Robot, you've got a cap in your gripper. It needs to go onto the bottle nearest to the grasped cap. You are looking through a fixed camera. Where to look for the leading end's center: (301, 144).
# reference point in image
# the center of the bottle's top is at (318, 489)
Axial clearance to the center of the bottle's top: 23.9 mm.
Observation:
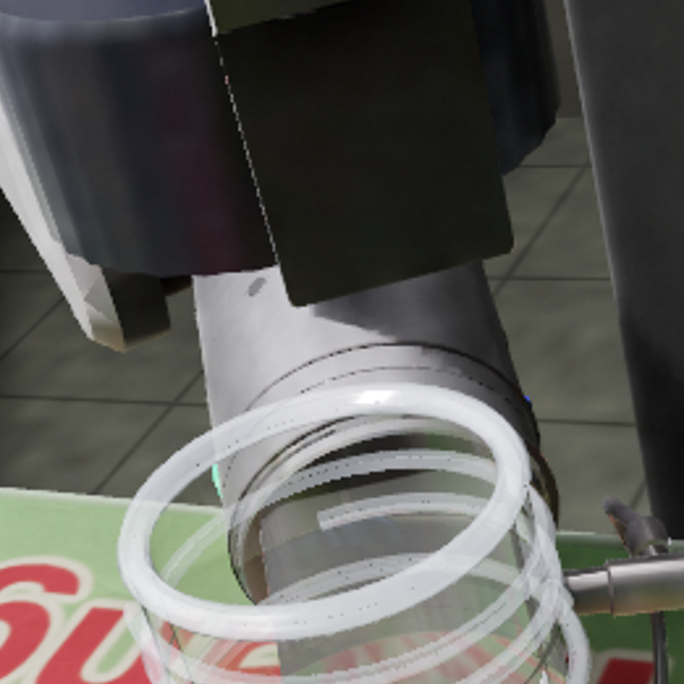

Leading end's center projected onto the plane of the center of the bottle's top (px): (371, 409)
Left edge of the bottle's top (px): (112, 545)
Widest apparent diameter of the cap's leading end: 533 px
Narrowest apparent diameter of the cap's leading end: 206 px
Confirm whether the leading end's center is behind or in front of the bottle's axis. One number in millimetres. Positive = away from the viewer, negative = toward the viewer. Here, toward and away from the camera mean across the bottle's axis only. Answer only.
10.0
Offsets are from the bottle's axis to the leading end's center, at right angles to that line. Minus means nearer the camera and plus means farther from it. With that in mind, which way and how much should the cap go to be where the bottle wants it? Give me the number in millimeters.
-10.0 mm
